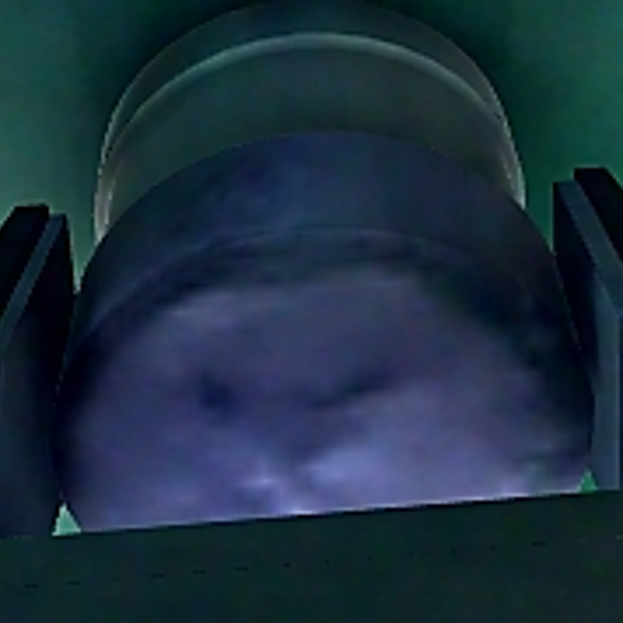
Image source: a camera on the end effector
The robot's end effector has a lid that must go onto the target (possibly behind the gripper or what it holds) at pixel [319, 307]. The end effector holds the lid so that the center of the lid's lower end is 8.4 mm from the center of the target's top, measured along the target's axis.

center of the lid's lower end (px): [323, 337]
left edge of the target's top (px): [97, 328]
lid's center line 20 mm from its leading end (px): [327, 458]
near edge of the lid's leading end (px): [307, 132]
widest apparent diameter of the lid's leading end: 493 px
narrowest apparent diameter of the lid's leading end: 373 px
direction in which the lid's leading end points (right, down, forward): [-0.08, -0.49, 0.87]
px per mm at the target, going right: 7.5
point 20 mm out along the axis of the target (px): [328, 420]
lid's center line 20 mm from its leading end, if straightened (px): [332, 459]

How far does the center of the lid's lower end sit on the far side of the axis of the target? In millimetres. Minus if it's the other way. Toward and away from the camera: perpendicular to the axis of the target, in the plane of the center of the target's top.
-2.6

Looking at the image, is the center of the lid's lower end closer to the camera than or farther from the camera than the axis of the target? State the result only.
closer

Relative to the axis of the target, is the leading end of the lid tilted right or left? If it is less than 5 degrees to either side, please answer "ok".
ok
